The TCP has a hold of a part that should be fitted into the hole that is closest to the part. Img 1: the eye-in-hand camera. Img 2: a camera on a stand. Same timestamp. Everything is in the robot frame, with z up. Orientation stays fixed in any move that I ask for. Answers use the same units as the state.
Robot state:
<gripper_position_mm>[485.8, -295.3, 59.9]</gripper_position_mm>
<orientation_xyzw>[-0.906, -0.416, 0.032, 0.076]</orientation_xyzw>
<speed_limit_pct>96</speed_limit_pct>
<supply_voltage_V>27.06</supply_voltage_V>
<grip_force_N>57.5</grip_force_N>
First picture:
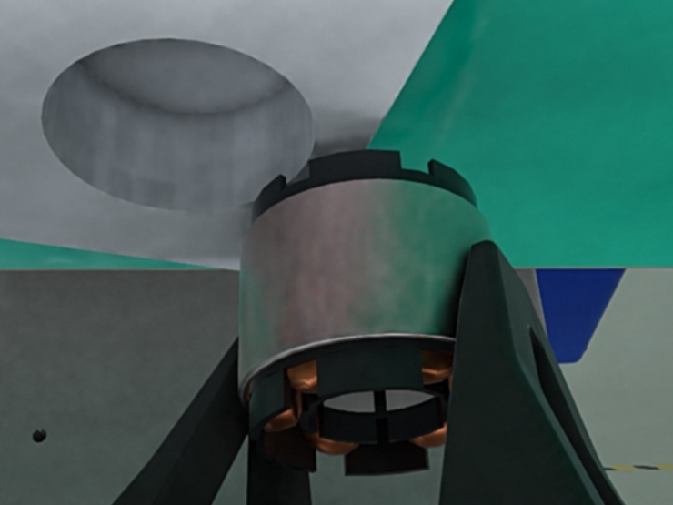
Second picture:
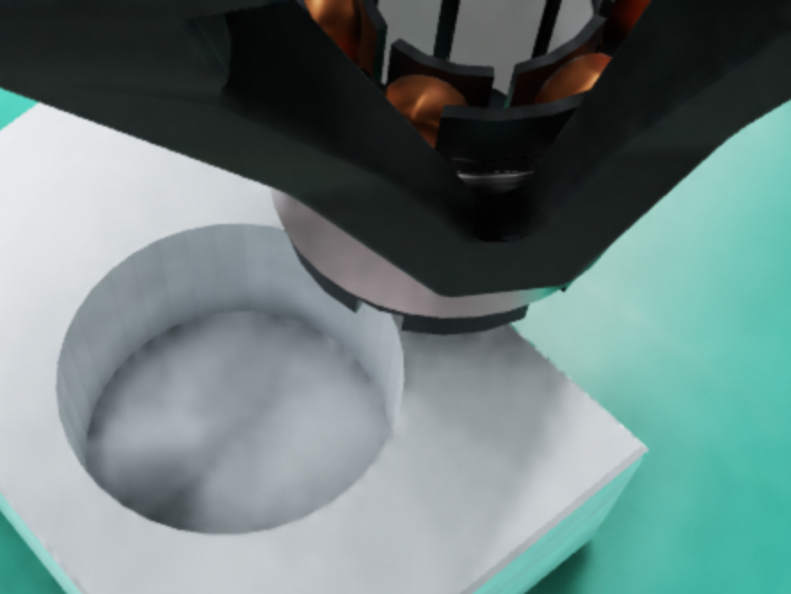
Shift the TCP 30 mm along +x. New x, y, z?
[515.8, -295.3, 59.9]
